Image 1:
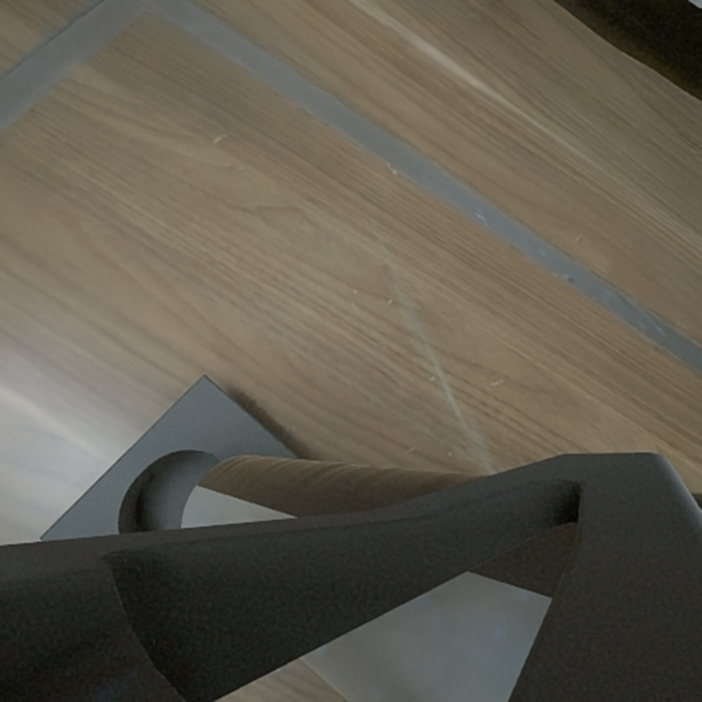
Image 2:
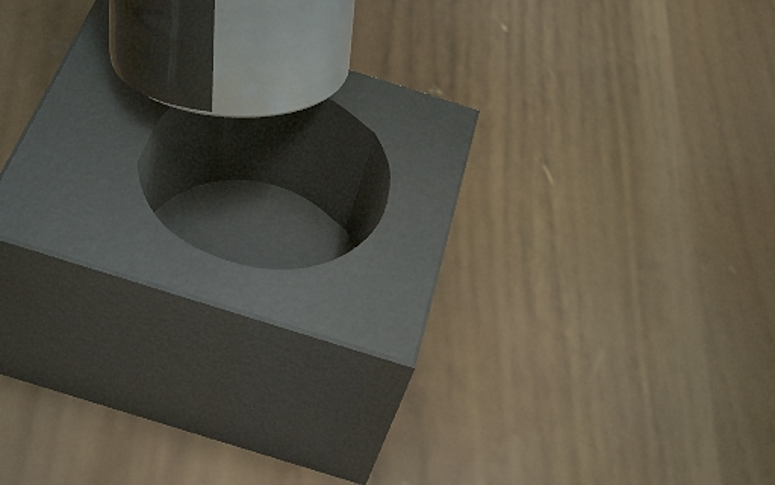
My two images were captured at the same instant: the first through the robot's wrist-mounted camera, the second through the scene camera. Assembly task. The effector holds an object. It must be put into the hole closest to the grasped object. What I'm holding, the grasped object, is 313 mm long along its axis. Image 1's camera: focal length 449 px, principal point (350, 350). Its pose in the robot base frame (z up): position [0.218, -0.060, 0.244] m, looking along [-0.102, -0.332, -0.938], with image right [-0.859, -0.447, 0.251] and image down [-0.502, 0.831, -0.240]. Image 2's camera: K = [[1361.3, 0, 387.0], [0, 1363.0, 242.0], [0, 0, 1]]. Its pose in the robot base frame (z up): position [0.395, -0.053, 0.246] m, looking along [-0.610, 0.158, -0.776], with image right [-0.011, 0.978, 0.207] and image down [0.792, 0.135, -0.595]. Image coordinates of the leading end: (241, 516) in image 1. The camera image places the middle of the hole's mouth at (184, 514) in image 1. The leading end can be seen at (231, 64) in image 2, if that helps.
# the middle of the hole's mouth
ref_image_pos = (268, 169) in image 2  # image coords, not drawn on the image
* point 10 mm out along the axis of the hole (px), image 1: (181, 517)
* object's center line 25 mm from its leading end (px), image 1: (266, 526)
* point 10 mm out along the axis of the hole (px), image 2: (275, 135)
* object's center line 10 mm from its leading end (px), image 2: (232, 17)
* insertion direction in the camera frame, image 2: [-0.21, 0.60, 0.78]
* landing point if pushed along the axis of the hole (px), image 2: (227, 89)
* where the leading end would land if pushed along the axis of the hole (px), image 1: (240, 514)

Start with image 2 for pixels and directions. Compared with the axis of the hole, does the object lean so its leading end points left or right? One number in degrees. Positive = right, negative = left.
7

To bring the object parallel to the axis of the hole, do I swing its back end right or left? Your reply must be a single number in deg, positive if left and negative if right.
-7

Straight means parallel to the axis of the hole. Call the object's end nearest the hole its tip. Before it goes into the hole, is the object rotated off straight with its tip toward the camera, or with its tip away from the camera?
It's rotated with its tip toward the camera.

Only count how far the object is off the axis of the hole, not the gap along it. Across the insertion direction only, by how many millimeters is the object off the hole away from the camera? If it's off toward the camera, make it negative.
+19 mm

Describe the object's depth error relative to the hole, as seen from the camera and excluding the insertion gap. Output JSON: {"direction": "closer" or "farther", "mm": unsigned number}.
{"direction": "farther", "mm": 19}

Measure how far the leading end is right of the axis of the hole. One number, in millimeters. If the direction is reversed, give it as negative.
-11
